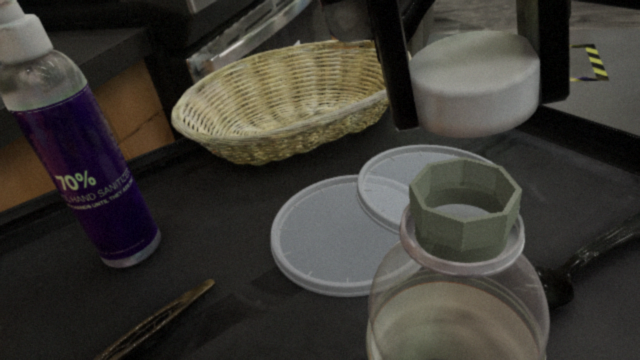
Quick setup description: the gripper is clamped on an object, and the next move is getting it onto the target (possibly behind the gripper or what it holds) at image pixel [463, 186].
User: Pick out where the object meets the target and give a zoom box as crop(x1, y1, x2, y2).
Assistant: crop(280, 30, 570, 320)
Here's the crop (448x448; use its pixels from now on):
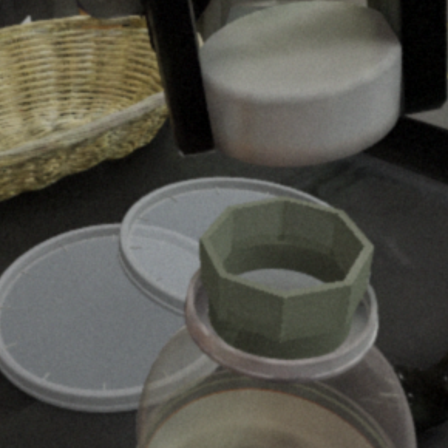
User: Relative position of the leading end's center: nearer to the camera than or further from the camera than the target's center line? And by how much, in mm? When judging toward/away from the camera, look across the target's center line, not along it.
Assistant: Further, 19.8 mm
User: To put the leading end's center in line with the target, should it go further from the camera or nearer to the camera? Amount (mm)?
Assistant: Nearer, 19.8 mm
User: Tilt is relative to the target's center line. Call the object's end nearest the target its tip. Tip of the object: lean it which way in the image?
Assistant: Left
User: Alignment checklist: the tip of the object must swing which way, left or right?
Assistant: left
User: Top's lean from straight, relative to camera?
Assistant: 6° toward the camera.
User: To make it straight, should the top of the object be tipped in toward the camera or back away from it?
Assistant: It should be tipped 6 degrees back away from the camera.
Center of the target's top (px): [283, 241]
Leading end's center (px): [296, 111]
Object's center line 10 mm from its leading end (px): [294, 63]
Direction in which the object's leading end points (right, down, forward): [0.26, 0.73, 0.63]
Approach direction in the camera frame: [0.14, 0.80, 0.59]
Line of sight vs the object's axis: 57°
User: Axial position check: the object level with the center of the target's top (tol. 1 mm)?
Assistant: No
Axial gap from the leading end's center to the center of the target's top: 15.2 mm
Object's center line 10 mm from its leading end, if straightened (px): [300, 60]
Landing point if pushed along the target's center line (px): [291, 180]
